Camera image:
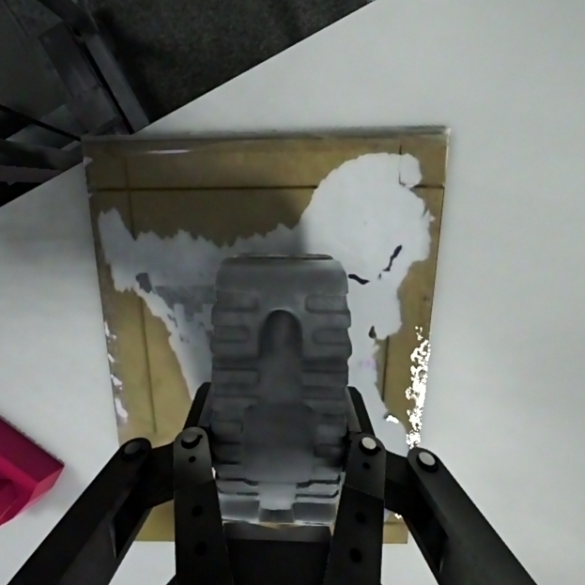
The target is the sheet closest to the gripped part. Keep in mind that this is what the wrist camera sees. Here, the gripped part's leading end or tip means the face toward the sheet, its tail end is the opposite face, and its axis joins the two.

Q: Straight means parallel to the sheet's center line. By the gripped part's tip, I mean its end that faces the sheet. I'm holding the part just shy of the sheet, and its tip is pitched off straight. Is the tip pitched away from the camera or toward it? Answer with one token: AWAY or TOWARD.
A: TOWARD
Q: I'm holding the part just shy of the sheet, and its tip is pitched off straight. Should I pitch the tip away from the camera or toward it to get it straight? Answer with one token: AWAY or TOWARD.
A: AWAY
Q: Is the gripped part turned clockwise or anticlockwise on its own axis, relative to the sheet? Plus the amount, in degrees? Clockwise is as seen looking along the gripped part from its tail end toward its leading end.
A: 1.5 degrees clockwise
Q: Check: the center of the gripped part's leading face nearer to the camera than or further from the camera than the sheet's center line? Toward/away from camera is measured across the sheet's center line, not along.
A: Nearer
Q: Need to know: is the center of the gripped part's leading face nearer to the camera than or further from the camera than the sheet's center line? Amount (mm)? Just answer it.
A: 13.1 mm nearer
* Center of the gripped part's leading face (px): [281, 368]
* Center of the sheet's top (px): [264, 369]
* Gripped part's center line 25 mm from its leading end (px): [281, 399]
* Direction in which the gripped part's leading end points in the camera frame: [0.02, -0.26, 0.96]
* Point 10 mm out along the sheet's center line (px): [263, 378]
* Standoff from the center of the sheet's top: 19.5 mm
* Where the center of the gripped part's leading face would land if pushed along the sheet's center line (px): [281, 352]
